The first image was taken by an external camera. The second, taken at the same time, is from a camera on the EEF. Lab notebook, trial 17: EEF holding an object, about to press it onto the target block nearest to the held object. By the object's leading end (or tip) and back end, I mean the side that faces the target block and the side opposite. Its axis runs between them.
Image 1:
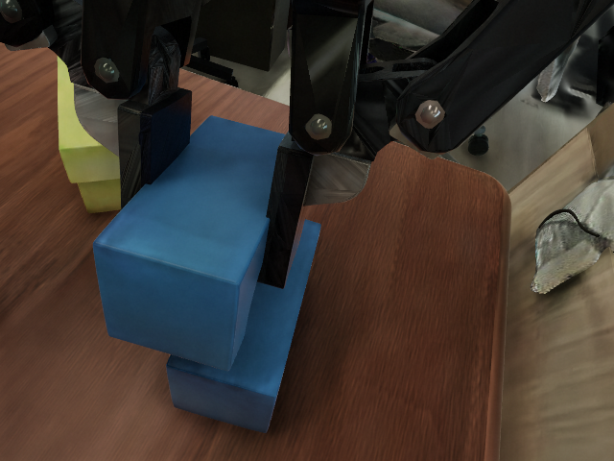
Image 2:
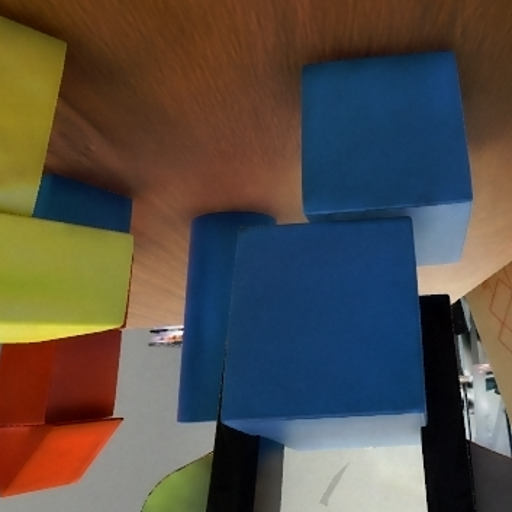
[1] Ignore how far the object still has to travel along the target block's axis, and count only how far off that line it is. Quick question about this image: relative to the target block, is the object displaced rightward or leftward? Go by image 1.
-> It's displaced leftward.
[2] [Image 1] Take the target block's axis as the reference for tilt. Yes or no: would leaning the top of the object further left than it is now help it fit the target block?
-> yes
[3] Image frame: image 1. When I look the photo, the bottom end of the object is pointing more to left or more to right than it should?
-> left
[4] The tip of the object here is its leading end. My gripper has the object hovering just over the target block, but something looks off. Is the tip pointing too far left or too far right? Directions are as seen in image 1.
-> Too far left.
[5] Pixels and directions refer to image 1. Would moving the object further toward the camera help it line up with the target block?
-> Yes
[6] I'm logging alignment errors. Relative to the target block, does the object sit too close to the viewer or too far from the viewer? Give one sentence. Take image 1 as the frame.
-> It sits too far from the viewer.
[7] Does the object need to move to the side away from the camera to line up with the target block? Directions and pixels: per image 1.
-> No
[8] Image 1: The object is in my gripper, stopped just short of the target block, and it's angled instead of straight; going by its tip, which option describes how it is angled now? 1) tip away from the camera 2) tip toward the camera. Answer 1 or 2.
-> 2
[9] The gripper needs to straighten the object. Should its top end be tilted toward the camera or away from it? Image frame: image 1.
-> toward
